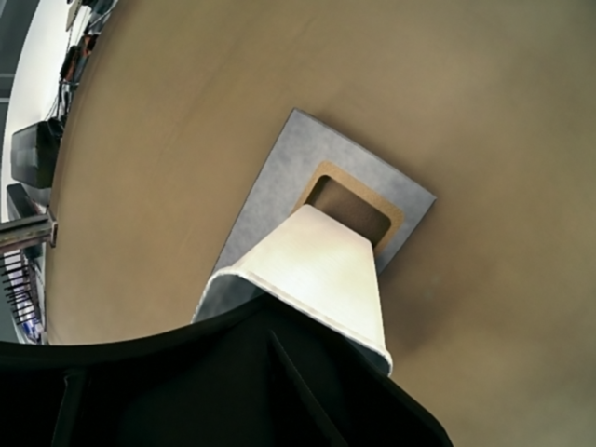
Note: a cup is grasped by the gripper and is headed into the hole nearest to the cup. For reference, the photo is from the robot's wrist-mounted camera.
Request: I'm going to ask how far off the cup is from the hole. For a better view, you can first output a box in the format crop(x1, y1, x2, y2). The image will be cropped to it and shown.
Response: crop(160, 97, 510, 447)
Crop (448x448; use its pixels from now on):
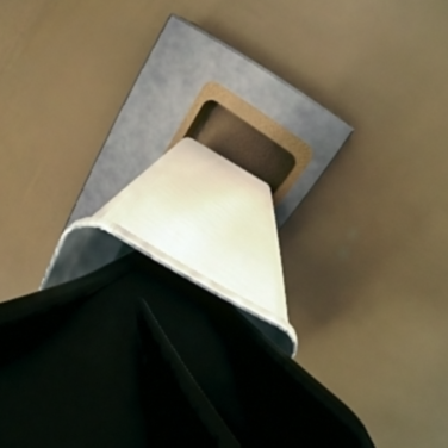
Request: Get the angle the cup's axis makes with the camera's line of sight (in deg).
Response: 30
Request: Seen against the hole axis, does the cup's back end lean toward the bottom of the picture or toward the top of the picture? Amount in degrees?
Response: 5° down
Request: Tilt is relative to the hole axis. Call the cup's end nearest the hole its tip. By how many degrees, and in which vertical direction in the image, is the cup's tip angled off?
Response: 5° up
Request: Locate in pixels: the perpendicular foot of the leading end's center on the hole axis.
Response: (197, 207)
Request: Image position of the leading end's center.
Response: (184, 231)
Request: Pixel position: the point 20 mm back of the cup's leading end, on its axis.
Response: (174, 252)
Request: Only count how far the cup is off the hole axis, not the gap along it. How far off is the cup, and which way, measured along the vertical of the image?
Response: 12.7 mm toward the bottom
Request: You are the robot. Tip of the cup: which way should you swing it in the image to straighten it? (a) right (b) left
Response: a
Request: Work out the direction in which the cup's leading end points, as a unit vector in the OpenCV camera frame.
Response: [0.22, -0.29, 0.93]
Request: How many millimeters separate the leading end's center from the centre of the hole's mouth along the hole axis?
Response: 7.6 mm
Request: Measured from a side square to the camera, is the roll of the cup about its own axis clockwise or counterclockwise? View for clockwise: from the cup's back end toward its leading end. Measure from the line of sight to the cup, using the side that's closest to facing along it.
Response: clockwise
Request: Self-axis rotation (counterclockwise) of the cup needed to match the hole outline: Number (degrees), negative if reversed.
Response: -1
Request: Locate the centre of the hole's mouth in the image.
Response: (203, 202)
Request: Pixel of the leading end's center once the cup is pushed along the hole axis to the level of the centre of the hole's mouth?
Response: (190, 225)
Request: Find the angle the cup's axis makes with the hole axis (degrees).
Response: 12
